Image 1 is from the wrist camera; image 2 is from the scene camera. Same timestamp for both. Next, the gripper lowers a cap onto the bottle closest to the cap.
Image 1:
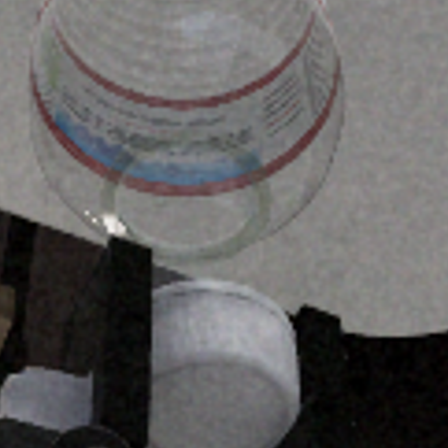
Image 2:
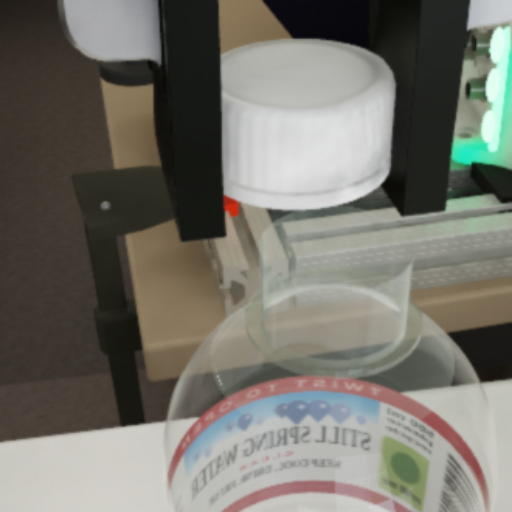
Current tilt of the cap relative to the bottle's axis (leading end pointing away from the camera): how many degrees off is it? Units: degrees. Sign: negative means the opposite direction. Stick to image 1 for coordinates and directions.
+1
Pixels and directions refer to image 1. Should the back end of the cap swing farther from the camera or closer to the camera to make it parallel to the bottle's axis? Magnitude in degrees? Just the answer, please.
1 deg farther
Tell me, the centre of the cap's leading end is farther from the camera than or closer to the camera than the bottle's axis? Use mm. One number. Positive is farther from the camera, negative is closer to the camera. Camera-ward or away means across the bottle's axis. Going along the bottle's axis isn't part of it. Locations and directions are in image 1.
+7.1
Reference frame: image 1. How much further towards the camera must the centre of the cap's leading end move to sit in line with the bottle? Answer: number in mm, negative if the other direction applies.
+7.1
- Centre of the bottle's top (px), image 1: x=186, y=205
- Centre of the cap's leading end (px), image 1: x=204, y=344
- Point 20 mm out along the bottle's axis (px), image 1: x=187, y=284
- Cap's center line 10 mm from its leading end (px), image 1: x=205, y=392
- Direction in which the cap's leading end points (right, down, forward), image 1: [0.04, -0.75, 0.66]
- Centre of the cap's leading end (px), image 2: x=295, y=162
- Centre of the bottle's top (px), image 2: x=332, y=313
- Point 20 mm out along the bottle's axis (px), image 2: x=337, y=211
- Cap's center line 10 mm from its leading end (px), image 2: x=297, y=101
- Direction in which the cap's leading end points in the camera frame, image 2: [0.04, 0.78, 0.62]
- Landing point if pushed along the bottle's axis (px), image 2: x=294, y=299
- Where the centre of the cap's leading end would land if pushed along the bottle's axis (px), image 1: x=201, y=236
